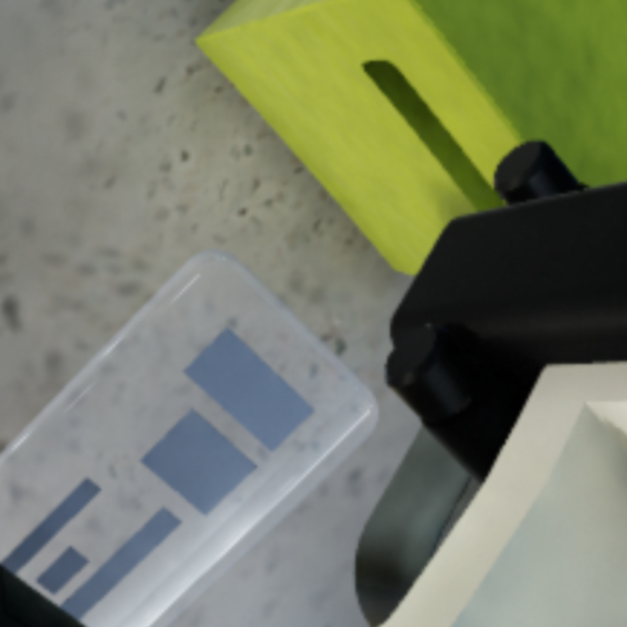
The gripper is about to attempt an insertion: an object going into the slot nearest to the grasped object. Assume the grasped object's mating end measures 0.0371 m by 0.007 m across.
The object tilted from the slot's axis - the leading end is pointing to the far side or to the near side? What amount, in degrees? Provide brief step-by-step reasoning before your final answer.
If it were straight, the object would be seen about 81° from end-on
It's seen about 92° from end-on
Its tail end leans 92 - 81 = 11° to the far side, so its leading end points to the near side
So: 11 degrees to the near side
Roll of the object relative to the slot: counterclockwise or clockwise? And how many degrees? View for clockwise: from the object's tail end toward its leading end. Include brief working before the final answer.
Across its leading end, its midline runs from (223, 245) to (381, 399)
Matched to the slot, that would run from (223, 244) to (382, 400)
So it's rolled about 1° clockwise
So: 1 degree clockwise
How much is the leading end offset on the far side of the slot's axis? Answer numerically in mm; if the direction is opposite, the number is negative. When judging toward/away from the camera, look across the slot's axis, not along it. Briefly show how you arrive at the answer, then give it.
Leading end at (306, 325), slot at (461, 170)
Gap along the axis ≈ 30.6 mm
Pushed straight in, it lands at (449, 177)
Its miss has a component of 13.5 px to the far side
Scale that way ≈ 2.31 px/mm
Offset = 13.5 / 2.31 = 5.8 mm
So: +5.8
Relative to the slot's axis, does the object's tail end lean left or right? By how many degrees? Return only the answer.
0 degrees
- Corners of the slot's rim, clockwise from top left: (357, 62), (389, 58), (558, 278), (520, 269)
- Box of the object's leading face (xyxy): [218, 239, 389, 408]
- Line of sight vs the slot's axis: 70 degrees
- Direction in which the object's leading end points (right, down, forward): [0.68, -0.70, -0.23]
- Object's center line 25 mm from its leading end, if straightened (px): (181, 452)
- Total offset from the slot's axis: 5.9 mm
